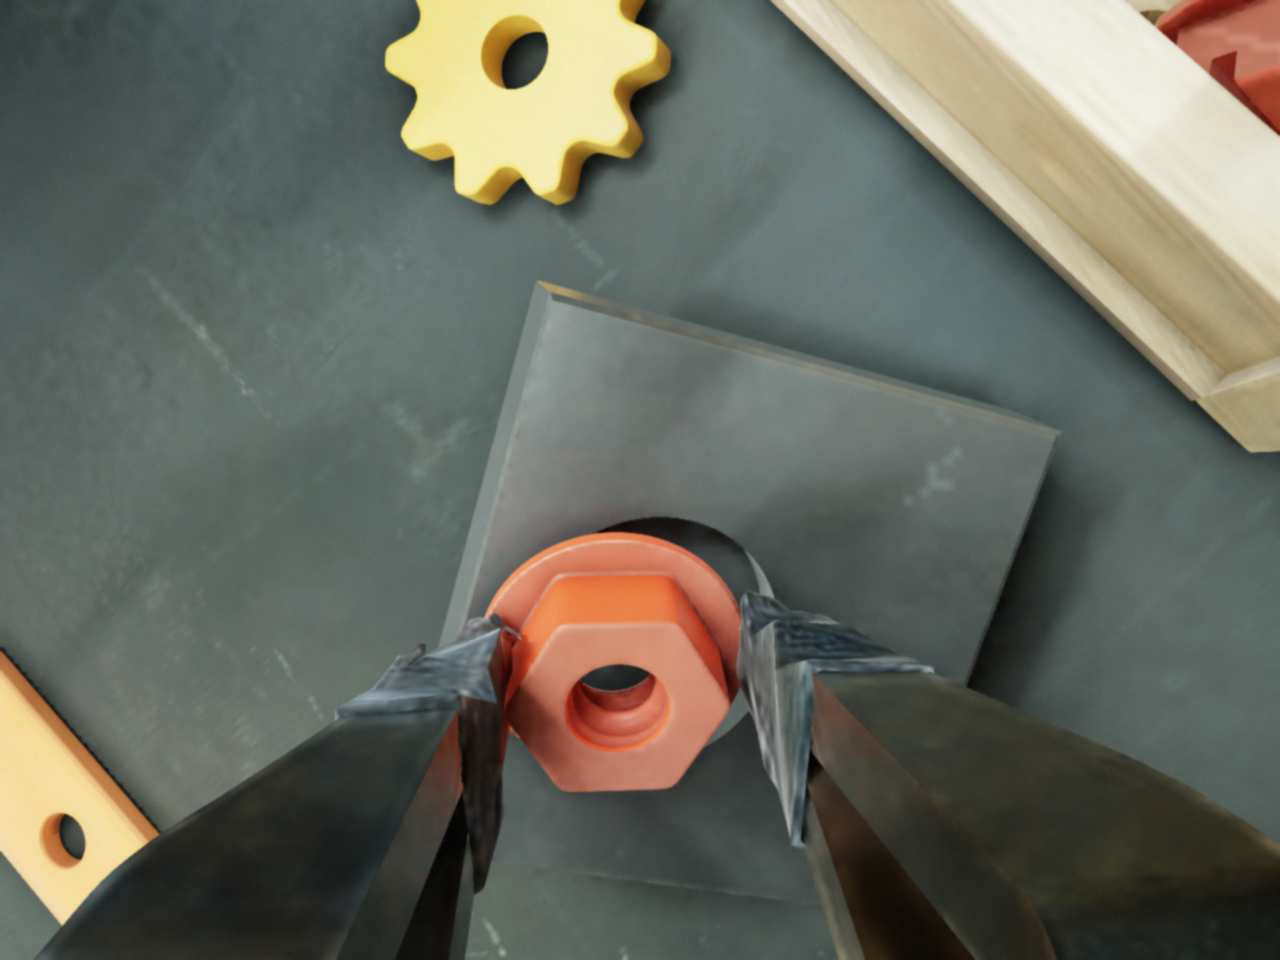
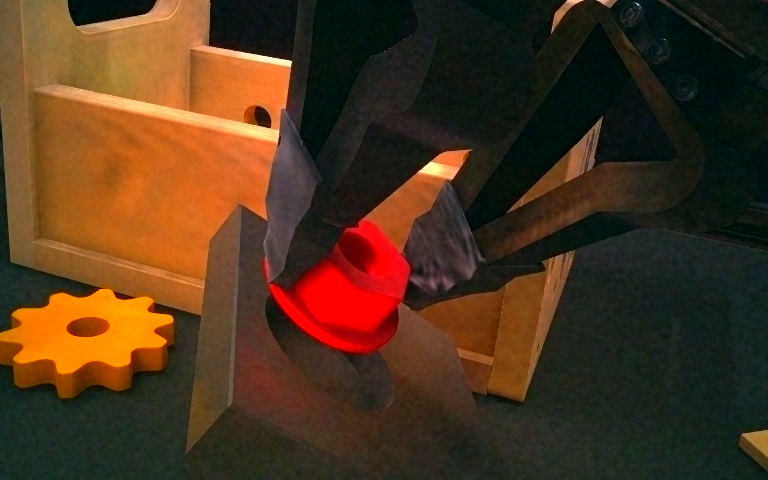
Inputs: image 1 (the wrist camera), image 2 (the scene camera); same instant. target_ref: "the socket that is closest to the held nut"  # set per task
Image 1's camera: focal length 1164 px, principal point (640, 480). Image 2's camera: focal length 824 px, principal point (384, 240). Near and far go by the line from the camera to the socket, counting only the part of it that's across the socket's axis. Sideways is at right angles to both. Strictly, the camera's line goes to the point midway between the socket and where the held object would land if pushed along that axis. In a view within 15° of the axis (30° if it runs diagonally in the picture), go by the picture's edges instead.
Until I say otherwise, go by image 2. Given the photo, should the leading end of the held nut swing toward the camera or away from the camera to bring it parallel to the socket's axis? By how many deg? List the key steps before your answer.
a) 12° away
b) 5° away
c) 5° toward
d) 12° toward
If it were straight, the held nut would be seen about 67° from end-on
It's seen about 55° from end-on
Its rear end leans 67 - 55 = 12° toward the camera, so its leading end points away from the camera
Answer: d

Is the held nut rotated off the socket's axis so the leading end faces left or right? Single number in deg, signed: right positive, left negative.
1
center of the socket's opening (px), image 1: (650, 644)
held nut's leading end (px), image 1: (612, 648)
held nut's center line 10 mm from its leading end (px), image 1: (616, 692)
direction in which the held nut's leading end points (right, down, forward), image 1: [-0.06, -0.41, 0.91]
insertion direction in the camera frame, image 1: [-0.21, -0.27, 0.94]
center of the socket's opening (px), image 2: (332, 347)
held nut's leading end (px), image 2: (330, 292)
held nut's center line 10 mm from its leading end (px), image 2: (354, 263)
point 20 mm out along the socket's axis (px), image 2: (386, 287)
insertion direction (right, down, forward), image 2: [-0.63, 0.71, 0.31]
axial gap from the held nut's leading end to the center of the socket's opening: 10.4 mm
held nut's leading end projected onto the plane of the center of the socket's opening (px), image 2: (302, 324)
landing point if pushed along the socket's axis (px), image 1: (598, 617)
